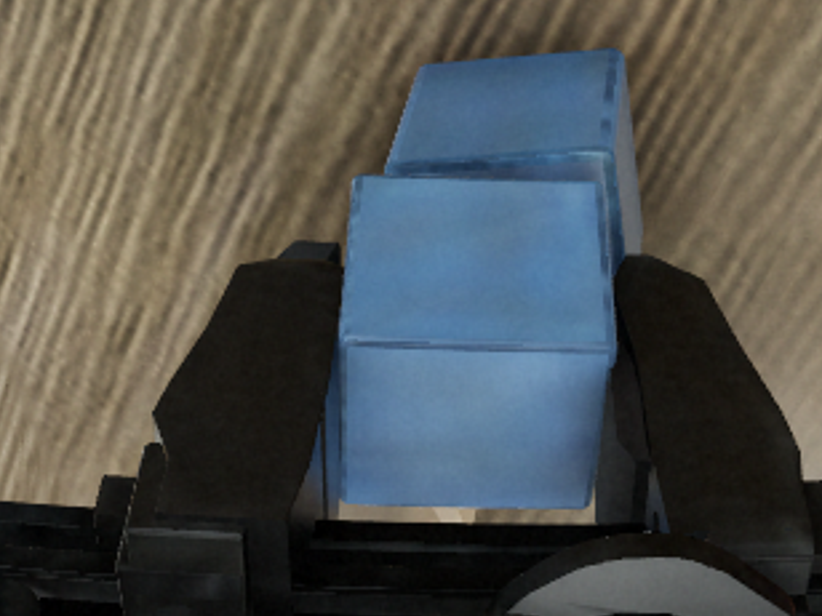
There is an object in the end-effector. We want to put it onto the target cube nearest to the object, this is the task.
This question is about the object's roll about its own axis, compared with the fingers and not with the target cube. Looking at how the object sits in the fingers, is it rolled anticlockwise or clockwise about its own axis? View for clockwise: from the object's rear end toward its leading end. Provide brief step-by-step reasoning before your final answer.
Across its leading end, its midline runs from [351, 258] to [593, 267]
Square in the fingers, that would run from [351, 261] to [593, 265]
So it's rolled about 2° clockwise
Final answer: Clockwise

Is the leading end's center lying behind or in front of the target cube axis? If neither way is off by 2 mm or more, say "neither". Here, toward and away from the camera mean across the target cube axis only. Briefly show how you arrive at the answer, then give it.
Leading end at [472, 263], target cube at [511, 262]
Gap along the axis ≈ 7.1 mm
Pushed straight on, it lands at [479, 232]
Its miss has a component of 22.7 px toward the viewer
Scale that way ≈ 6.54 px/mm
Offset = 22.7 / 6.54 = 3.5 mm
Final answer: In front

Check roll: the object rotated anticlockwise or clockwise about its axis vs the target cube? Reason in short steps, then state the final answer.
Across its leading end, its midline runs from [351, 258] to [593, 267]
Matched to the target cube, that would run from [354, 276] to [592, 250]
So it's rolled about 12° clockwise
Final answer: Clockwise

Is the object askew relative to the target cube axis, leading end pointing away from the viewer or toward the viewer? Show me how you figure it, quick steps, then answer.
Leading end at [472, 263]
20 mm back along its center line: [472, 387]
If it were straight, that would be at [450, 361]
The difference has a component of 24.6 px away from the viewer
At about 6.86 px/mm, that's 24.6 / 6.86 = 3.6 mm
Its rear end leans asin(3.6 / 20) = 10° that way, so its leading end points toward the viewer
Final answer: Toward

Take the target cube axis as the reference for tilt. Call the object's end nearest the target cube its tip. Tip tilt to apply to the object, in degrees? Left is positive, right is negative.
-9°

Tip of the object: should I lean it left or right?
Right.

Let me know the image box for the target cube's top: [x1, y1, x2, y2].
[379, 150, 638, 363]

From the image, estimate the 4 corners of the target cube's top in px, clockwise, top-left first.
[379, 165], [613, 150], [638, 352], [418, 363]

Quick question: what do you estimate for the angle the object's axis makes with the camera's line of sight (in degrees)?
45 deg

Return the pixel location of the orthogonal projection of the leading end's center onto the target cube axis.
[505, 294]
